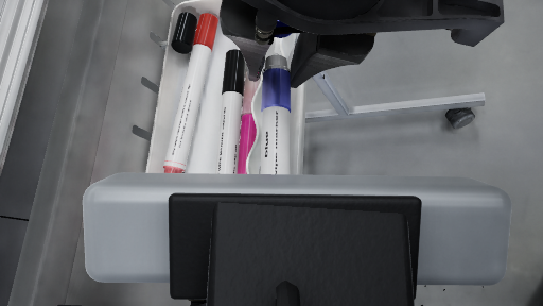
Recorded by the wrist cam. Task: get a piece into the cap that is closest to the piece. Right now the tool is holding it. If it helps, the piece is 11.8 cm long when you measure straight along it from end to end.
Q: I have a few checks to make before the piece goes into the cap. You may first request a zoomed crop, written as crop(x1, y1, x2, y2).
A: crop(190, 0, 360, 170)
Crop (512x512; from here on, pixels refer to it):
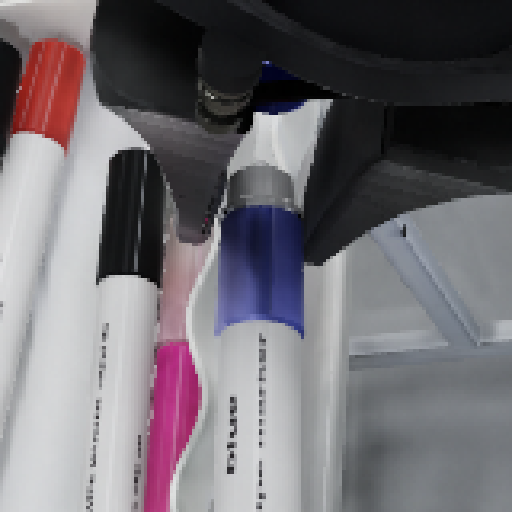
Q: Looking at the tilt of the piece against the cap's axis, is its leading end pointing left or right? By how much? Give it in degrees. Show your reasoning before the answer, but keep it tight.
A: Leading end at (261, 162)
50 mm back along its center line: (257, 391)
If it were straight, that would be at (236, 376)
The difference has a component of 23.5 px right
At about 5.32 px/mm, that's 23.5 / 5.32 = 4.4 mm
Its tail end leans asin(4.4 / 50) = 5° that way, so its leading end points left
Final answer: 5° left
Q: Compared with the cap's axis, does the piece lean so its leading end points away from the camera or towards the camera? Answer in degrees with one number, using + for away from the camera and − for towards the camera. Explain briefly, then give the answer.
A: If it were straight, the piece would be seen about 51° from end-on
It's seen about 58° from end-on
Its tail end leans 58 - 51 = 7° away from the camera, so its leading end points towards the camera
Final answer: -7
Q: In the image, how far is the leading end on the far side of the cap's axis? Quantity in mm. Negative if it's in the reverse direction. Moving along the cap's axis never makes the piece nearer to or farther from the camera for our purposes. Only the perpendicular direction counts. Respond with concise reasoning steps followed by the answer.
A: Leading end at (261, 162), cap at (271, 89)
Gap along the axis ≈ 22.0 mm
Pushed straight in, it lands at (270, 79)
Its miss has a component of 10.5 px towards the camera
Scale that way ≈ 3.35 px/mm
Offset = 10.5 / 3.35 = 3.1 mm
Final answer: -3.1
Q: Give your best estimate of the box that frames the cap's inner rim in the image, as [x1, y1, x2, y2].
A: [236, 64, 305, 113]
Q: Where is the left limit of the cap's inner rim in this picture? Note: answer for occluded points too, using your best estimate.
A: (236, 85)
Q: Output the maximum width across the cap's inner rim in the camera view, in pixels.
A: 68
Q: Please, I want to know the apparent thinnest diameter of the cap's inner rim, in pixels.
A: 49
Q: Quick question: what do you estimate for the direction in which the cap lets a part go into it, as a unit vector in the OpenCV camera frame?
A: [0.10, -0.90, 0.42]
